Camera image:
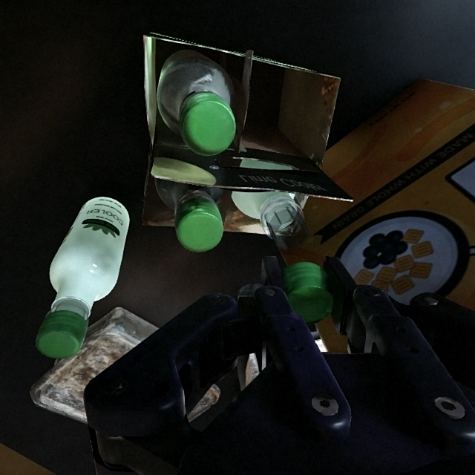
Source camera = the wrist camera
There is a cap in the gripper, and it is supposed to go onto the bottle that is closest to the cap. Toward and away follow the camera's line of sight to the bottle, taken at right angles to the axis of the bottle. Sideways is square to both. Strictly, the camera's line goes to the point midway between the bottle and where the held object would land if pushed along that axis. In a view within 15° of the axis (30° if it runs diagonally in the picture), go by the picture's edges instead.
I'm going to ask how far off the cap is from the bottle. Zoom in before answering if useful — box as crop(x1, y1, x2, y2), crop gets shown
crop(230, 190, 360, 320)
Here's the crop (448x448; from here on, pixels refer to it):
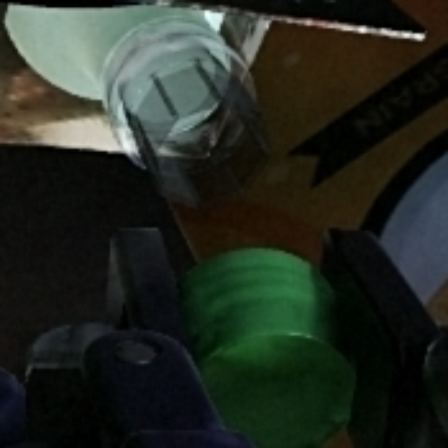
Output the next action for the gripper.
Swing the cap's tail end 9° right, pivoting on its leading end. Move the cap 7 mm right and 6 mm towards the camera. Then push it straight on.
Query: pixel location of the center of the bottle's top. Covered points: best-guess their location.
(210, 155)
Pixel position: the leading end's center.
(245, 315)
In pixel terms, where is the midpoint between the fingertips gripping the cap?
(240, 292)
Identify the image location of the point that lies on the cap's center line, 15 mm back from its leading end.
(263, 391)
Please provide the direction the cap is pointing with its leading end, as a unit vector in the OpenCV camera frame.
[-0.01, -0.55, 0.83]
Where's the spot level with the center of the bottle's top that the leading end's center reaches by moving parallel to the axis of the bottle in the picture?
(186, 200)
